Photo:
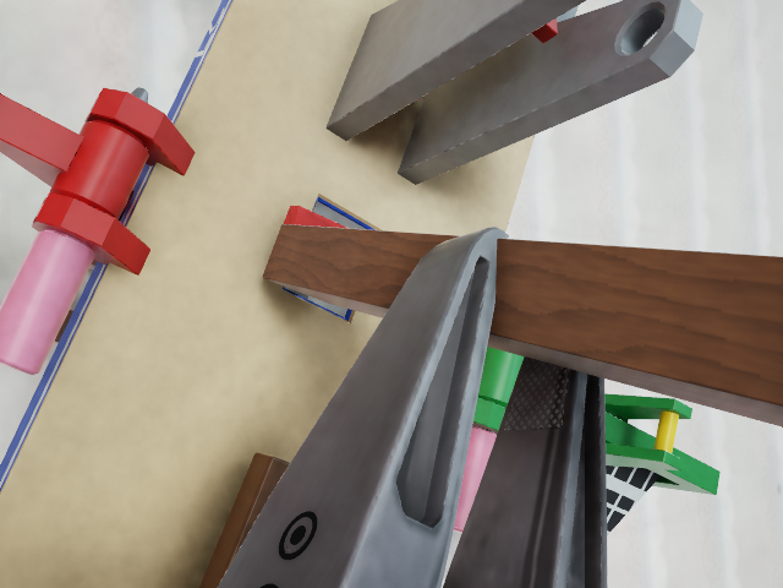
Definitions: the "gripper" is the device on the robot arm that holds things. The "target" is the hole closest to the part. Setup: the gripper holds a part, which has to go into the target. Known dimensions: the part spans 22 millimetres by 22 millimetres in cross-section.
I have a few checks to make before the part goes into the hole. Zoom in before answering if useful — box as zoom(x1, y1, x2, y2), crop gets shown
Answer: zoom(120, 80, 490, 450)
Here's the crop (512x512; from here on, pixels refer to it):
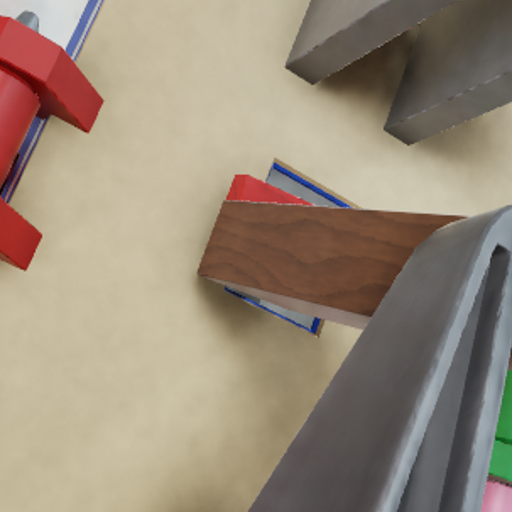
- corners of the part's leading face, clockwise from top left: (231, 171), (319, 211), (284, 307), (194, 272)

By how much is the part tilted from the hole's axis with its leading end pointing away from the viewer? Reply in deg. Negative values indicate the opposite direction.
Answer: 5
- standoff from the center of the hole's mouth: 6.1 mm
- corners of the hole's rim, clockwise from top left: (275, 158), (363, 210), (318, 336), (223, 289)
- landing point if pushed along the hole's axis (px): (245, 244)

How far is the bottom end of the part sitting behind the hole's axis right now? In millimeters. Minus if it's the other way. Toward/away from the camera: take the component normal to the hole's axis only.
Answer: -11.7
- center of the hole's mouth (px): (296, 248)
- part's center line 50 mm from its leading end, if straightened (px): (390, 201)

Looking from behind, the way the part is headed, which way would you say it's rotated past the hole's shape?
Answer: Counterclockwise.

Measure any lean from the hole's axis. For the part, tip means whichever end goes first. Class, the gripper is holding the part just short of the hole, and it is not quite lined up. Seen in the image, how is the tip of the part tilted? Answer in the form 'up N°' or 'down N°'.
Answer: up 10°
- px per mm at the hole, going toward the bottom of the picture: 4.6
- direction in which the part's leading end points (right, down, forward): [-0.50, -0.10, 0.86]
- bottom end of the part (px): (258, 241)
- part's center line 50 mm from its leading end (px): (379, 258)
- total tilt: 11°
